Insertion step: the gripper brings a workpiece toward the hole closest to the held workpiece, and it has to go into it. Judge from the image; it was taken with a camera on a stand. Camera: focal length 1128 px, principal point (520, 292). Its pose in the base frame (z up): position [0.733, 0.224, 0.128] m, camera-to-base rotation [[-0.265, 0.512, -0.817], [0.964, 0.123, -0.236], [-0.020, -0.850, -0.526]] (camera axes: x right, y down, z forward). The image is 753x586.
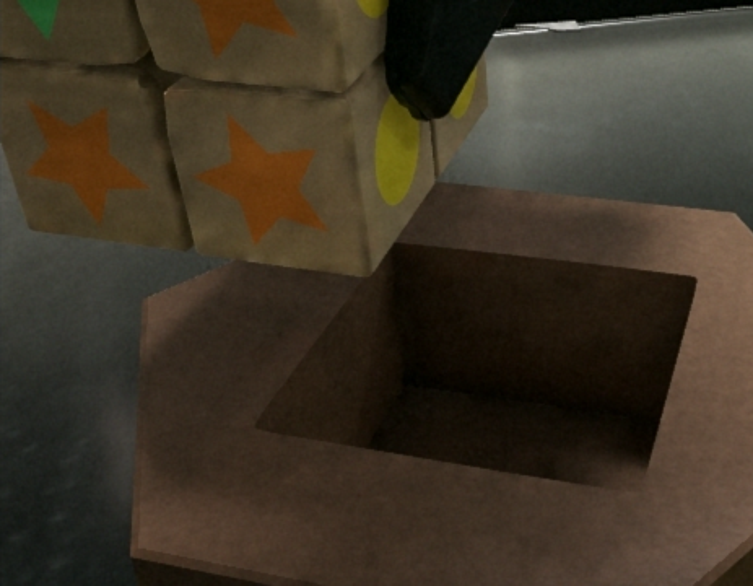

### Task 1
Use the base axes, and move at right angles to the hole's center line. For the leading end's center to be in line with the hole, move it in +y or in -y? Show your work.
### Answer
Move right ≈ 29.0 mm, along [-0.40, 0.91, 0.00]
Move away from the camera ≈ -16.8 mm, along [-0.91, -0.40, 0.00]
y: 29.0 × 0.91 + -16.8 × -0.4 = 33.1 mm
Answer: +y
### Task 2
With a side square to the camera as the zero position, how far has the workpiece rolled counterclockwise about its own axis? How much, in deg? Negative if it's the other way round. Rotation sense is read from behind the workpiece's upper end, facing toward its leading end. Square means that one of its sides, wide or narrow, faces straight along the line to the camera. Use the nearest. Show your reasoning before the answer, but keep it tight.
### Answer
Across its leading end, its midline runs from (129, 154) to (437, 189)
Square to the camera, that would run from (101, 196) to (443, 147)
So it's rolled about 31° clockwise
Answer: -31
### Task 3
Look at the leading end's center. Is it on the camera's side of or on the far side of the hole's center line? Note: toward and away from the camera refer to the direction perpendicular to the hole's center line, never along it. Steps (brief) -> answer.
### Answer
Leading end at (277, 171), hole at (495, 345)
Gap along the axis ≈ 22.9 mm
Pushed straight in, it lands at (297, 304)
Its miss has a component of 60.5 px away from the camera
Scale that way ≈ 3.6 px/mm
Offset = 60.5 / 3.6 = 16.8 mm
Answer: Far side
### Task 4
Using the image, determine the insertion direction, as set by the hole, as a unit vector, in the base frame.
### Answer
[0.00, 0.00, -1.00]
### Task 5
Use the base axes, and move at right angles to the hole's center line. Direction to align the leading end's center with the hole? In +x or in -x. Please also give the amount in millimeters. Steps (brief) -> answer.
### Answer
Move right ≈ 29.0 mm, along [-0.40, 0.91, 0.00]
Move away from the camera ≈ -16.8 mm, along [-0.91, -0.40, 0.00]
x: 29.0 × -0.4 + -16.8 × -0.91 = 3.7 mm
Answer: 3.7 mm +x
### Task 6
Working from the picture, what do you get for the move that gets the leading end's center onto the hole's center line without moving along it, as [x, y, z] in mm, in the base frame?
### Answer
[3.7, 33.3, 0.0]
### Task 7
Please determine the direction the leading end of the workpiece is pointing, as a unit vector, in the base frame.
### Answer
[-0.04, 0.00, -1.00]
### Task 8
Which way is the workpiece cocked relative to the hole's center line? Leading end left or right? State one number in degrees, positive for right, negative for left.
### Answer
+1
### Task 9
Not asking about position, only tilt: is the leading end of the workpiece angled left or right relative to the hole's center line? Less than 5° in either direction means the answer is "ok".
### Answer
ok
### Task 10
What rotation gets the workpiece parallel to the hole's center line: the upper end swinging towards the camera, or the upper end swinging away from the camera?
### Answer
Away
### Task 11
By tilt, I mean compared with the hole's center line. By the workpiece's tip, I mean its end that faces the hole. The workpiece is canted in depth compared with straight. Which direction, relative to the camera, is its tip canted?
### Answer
Away from the camera
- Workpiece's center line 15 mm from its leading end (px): (261, 74)
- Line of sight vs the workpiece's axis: 63°
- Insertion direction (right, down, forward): [0.02, 0.85, 0.53]
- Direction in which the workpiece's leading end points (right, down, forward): [0.03, 0.83, 0.56]
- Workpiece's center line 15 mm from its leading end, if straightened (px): (263, 72)
